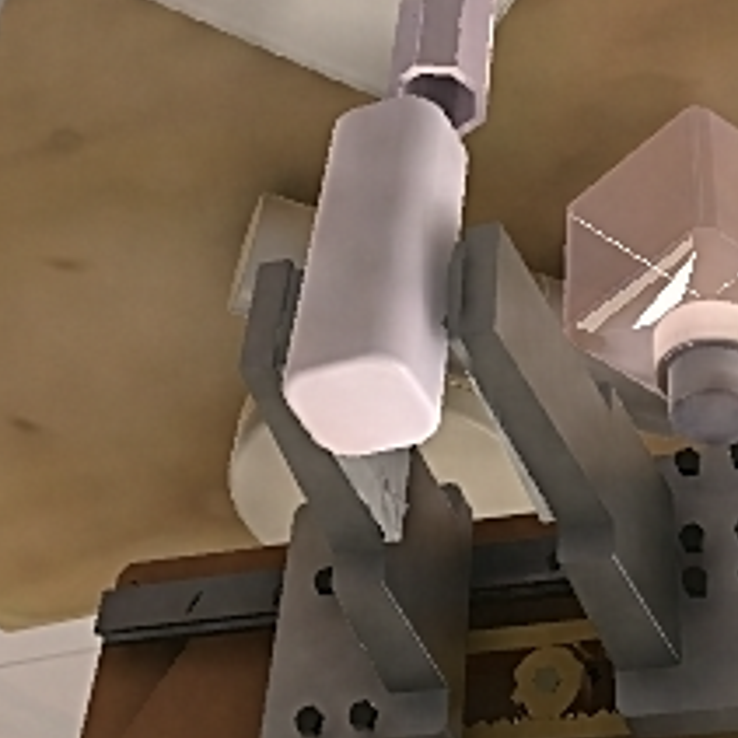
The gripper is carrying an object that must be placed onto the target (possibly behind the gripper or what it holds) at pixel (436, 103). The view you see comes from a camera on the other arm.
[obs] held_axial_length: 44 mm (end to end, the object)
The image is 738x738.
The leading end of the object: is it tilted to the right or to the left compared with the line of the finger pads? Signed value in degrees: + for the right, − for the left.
0
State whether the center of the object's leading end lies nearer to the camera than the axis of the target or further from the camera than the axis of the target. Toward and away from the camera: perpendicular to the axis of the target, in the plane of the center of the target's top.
further
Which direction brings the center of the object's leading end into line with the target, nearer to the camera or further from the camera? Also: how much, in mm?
nearer, 3.4 mm
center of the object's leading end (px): [400, 143]
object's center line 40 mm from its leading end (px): [363, 385]
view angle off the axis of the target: 43 degrees
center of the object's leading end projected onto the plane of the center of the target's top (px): [404, 117]
